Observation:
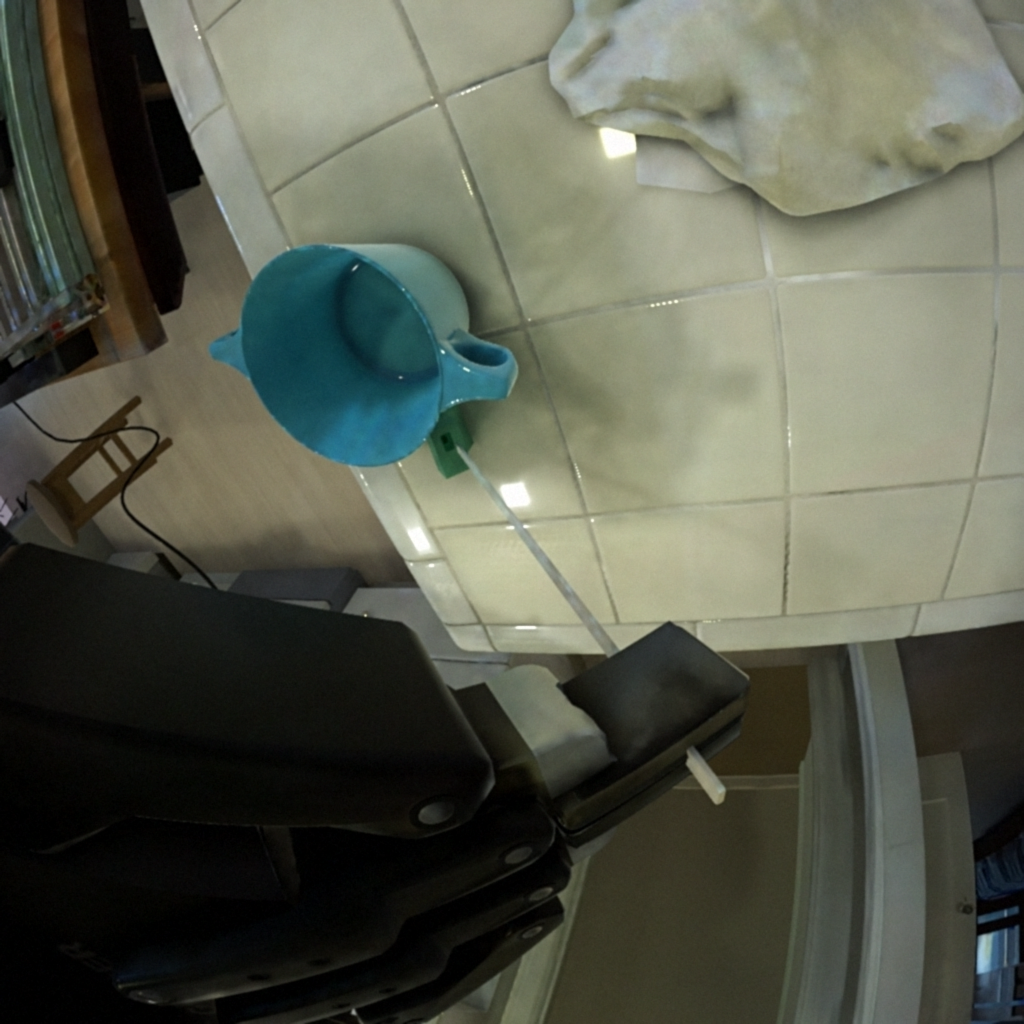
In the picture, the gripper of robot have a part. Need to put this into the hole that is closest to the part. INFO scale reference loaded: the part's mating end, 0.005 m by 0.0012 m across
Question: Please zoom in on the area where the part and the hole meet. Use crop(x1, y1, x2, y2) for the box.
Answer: crop(410, 400, 510, 500)
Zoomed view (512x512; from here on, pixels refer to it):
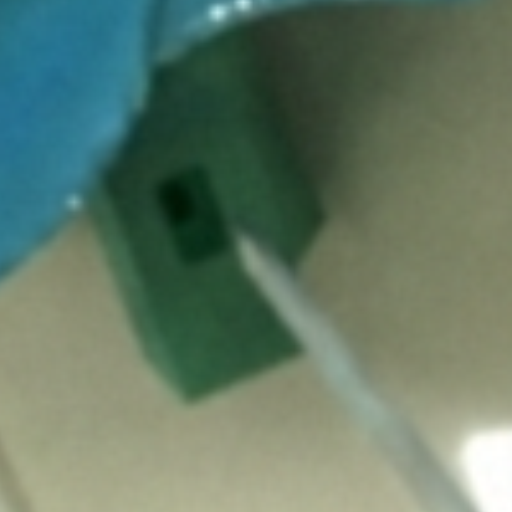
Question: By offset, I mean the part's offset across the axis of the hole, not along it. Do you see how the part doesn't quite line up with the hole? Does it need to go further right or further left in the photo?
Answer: It needs to go further right.
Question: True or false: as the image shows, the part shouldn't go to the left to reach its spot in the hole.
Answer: True
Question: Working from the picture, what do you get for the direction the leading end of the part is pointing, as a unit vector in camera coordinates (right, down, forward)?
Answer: [-0.30, -0.39, 0.87]
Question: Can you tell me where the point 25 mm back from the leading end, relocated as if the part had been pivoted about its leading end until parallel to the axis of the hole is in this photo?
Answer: [338, 319]
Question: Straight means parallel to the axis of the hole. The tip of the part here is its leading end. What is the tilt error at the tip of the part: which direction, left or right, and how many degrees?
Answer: Right, 4°
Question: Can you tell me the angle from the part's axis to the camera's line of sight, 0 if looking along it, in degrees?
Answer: 20
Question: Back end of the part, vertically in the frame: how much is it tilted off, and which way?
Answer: 2°, down
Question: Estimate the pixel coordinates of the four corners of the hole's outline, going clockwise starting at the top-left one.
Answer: [152, 183], [202, 161], [233, 246], [183, 268]
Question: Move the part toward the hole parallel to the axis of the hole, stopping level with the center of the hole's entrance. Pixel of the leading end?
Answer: [181, 189]
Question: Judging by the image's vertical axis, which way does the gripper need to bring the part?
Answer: Down
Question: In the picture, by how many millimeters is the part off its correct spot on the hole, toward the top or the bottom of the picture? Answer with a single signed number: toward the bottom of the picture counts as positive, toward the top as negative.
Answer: -2.6 mm
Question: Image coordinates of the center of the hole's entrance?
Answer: [193, 215]
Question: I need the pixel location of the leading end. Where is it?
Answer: [245, 241]
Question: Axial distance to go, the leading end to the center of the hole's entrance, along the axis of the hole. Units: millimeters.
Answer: 20.7 mm
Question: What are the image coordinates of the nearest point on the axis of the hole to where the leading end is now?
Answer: [257, 269]
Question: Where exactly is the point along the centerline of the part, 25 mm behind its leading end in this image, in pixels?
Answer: [314, 334]
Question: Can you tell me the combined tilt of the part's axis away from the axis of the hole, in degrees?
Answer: 5
